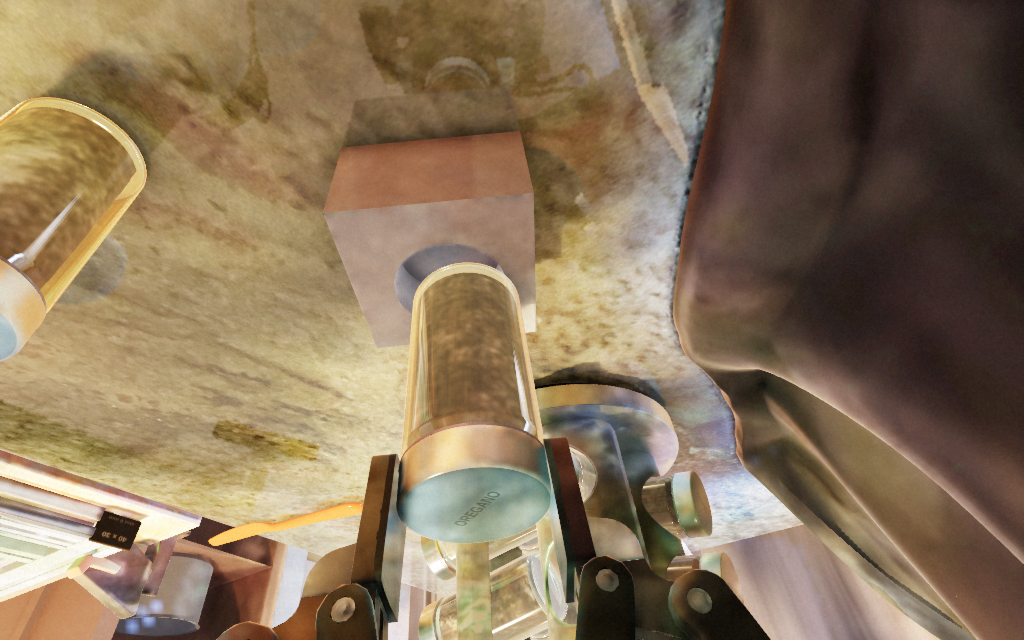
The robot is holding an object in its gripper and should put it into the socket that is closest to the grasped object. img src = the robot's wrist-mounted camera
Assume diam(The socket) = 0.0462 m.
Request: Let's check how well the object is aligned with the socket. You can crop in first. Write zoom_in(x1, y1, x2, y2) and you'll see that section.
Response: zoom_in(280, 170, 750, 640)
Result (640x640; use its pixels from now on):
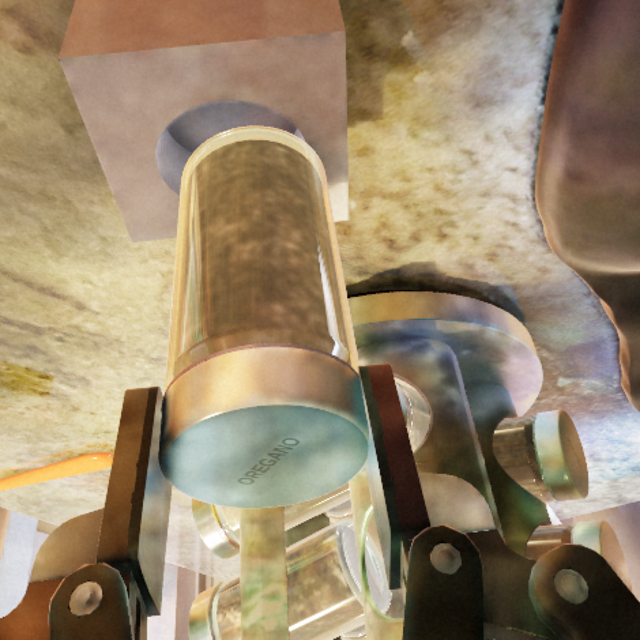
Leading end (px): (254, 180)
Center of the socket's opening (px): (232, 160)
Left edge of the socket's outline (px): (155, 161)
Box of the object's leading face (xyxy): [184, 123, 323, 230]
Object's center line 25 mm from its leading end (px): (257, 236)
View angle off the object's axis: 39 degrees
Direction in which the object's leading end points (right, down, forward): [-0.10, -0.66, 0.75]
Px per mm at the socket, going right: 3.3
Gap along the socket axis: 4.2 mm
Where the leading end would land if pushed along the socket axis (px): (254, 171)
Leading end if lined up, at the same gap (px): (232, 169)
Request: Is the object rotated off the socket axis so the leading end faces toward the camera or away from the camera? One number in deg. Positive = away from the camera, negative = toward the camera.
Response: 6
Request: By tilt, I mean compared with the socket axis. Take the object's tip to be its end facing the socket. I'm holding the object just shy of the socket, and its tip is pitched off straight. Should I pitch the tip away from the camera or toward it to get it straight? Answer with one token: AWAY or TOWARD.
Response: TOWARD
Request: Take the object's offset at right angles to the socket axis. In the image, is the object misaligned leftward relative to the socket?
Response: No
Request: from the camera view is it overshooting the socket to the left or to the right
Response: to the right
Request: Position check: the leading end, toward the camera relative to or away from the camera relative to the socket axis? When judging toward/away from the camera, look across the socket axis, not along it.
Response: Away
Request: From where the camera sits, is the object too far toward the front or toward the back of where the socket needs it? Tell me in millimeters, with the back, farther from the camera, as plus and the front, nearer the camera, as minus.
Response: +4.8 mm
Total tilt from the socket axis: 6 degrees
